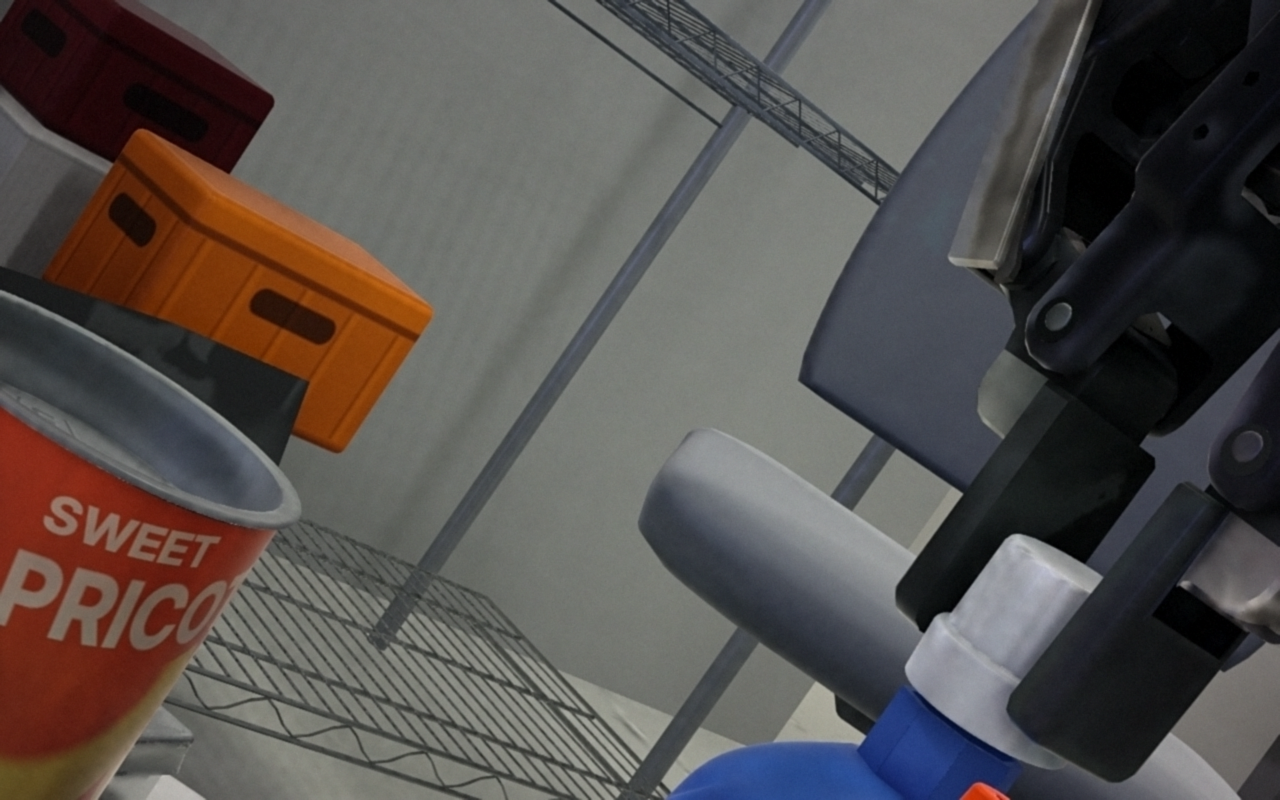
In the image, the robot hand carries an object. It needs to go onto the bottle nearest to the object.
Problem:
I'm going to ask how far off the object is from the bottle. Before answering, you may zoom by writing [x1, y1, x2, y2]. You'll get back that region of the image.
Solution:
[820, 470, 1150, 800]
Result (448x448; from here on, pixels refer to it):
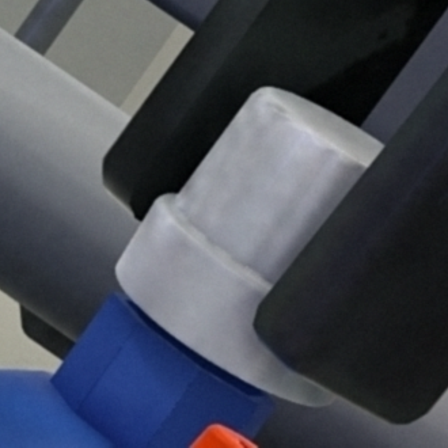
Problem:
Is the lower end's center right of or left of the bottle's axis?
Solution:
Right
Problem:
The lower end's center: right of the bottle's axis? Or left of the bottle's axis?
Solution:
Right
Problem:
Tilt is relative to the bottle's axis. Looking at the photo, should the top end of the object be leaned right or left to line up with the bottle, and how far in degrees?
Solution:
Right, 3.4°
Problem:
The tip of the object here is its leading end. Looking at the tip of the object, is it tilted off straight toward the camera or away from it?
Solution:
Away
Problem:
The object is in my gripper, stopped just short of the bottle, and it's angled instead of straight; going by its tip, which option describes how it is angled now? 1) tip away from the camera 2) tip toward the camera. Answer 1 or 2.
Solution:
1
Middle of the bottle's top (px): [195, 347]
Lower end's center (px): [221, 335]
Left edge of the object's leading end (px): [114, 267]
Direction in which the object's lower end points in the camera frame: [-0.48, 0.86, 0.19]
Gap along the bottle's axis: 2.9 mm
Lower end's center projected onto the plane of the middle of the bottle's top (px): [204, 359]
